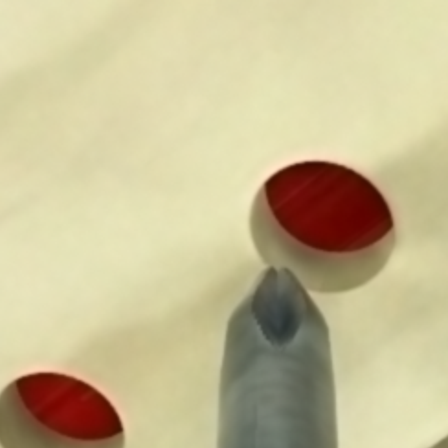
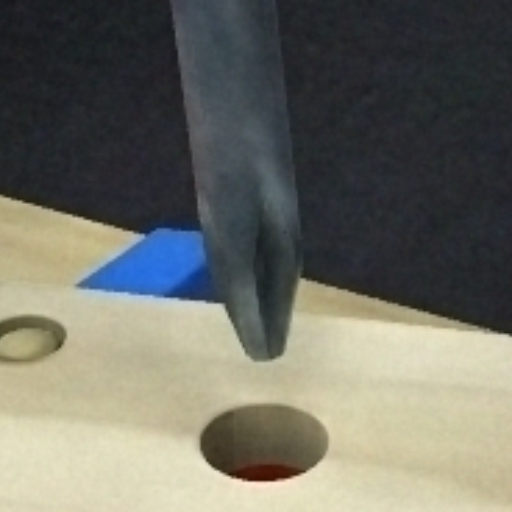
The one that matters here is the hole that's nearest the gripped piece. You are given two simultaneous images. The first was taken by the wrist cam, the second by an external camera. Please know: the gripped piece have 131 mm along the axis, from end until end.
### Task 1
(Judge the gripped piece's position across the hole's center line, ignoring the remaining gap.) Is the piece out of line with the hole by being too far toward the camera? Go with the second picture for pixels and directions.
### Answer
Yes

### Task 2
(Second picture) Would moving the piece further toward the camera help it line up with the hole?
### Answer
No

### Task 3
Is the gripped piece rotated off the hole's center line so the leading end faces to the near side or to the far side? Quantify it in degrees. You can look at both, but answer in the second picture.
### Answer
8° to the near side

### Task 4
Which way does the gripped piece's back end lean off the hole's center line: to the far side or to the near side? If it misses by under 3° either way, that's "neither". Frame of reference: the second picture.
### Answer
far side

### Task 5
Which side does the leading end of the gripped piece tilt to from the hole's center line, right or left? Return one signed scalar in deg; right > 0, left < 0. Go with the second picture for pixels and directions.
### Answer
+4
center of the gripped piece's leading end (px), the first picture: x=276, y=283
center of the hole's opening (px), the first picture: x=321, y=229
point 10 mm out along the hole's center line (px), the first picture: x=307, y=276
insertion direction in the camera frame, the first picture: [0.08, -0.62, 0.78]
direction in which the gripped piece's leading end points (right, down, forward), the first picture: [-0.08, -0.64, 0.76]
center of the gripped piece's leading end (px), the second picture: x=266, y=355
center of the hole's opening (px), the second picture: x=264, y=440
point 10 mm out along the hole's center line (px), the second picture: x=261, y=369
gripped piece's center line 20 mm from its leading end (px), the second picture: x=245, y=184
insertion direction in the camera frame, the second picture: [0.03, 0.81, 0.58]
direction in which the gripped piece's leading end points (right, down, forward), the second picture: [0.11, 0.88, 0.46]
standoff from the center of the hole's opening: 1.36 cm
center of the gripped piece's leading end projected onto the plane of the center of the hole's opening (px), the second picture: x=269, y=453
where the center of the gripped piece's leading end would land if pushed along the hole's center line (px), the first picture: x=297, y=219
